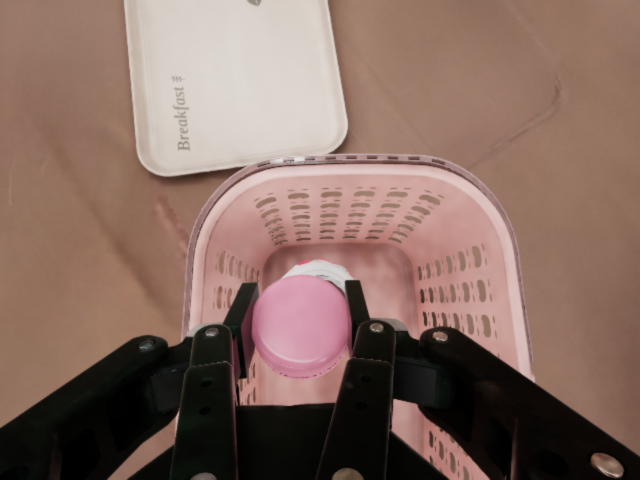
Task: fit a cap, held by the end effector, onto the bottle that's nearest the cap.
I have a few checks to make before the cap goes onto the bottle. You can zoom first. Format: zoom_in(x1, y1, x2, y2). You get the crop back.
zoom_in(200, 250, 370, 420)
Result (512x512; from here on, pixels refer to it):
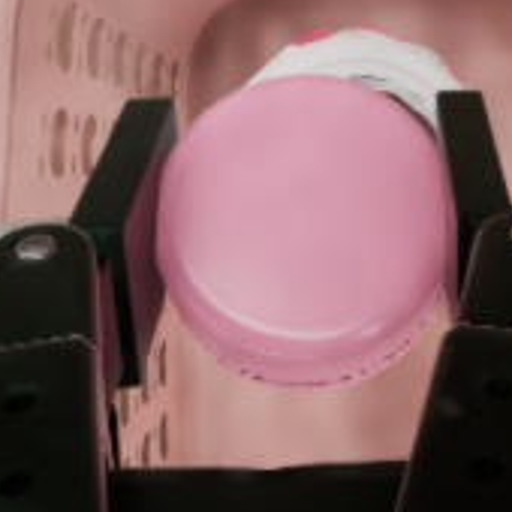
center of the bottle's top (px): (357, 182)
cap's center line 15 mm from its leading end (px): (301, 206)
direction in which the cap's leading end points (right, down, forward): [0.02, 0.54, 0.84]
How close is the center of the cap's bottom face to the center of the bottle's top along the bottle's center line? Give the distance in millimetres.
Can't tell exactly when looking along the axis: roughly 13 to 32 mm. A look from the side would settle it.
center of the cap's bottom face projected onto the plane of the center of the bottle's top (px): (313, 232)
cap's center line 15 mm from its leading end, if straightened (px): (304, 256)
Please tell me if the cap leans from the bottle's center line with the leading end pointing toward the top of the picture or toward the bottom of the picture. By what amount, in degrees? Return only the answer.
down, 24.7°
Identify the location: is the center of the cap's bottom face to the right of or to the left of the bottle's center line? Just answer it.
left
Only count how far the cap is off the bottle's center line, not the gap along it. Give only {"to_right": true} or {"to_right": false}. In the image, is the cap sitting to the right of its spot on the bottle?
{"to_right": false}
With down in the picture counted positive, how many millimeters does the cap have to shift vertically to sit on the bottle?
-8 mm
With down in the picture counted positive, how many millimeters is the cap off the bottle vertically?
8 mm
